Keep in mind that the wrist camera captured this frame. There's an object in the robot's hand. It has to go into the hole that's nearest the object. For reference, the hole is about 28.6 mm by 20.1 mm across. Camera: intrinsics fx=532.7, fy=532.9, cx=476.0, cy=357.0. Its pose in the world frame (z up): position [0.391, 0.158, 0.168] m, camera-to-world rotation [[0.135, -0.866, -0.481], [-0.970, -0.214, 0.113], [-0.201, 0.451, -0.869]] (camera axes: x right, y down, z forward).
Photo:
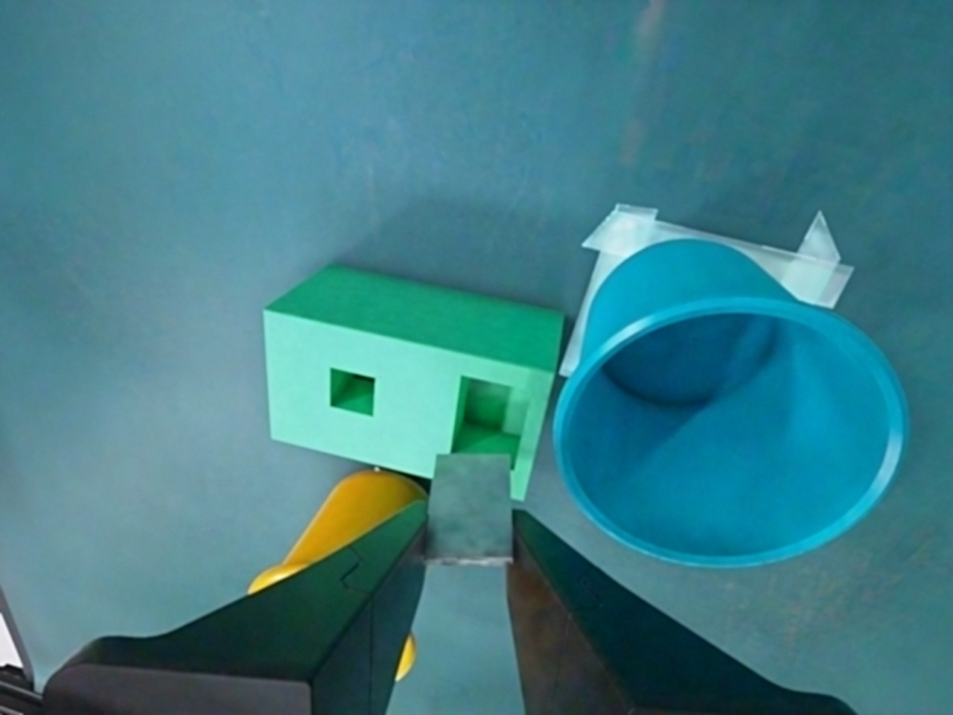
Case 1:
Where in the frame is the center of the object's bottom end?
(474, 490)
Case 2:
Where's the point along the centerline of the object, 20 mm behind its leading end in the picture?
(470, 556)
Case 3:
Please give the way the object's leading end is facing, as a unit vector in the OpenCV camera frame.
[0.04, -0.56, 0.83]
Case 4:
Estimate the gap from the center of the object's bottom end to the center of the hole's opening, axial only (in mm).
18.9
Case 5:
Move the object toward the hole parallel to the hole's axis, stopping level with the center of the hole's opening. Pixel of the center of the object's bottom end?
(487, 447)
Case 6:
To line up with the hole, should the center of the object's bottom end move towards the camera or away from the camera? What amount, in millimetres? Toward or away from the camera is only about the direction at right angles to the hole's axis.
8.0 mm towards
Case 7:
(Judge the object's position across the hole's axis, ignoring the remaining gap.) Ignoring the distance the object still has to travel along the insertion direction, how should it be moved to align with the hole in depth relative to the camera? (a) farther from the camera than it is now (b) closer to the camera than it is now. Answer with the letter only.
b
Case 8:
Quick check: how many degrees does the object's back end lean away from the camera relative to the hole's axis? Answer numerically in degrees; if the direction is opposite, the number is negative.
4
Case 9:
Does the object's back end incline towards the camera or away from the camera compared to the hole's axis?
away
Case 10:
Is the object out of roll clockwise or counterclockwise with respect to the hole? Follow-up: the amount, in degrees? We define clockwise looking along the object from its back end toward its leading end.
8° counterclockwise
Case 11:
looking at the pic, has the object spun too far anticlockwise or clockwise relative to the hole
anticlockwise
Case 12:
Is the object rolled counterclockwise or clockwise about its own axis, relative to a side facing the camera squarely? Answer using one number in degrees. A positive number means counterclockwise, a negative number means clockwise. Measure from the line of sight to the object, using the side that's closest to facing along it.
3
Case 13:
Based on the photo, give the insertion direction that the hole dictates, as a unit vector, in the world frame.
[0.00, 0.00, -1.00]
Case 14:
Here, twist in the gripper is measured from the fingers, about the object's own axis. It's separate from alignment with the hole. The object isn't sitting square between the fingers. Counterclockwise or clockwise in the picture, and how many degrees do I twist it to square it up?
Clockwise, 5°
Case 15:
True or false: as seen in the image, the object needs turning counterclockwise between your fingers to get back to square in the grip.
False
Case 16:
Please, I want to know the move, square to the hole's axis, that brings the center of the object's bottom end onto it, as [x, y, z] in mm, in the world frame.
[8.2, 0.9, 0.0]
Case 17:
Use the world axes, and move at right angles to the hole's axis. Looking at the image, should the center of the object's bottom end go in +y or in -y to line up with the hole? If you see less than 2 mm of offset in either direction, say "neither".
neither
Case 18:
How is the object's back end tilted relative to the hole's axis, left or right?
right
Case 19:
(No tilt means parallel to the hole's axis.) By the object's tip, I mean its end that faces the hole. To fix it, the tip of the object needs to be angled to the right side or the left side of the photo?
It needs to be angled to the right side.
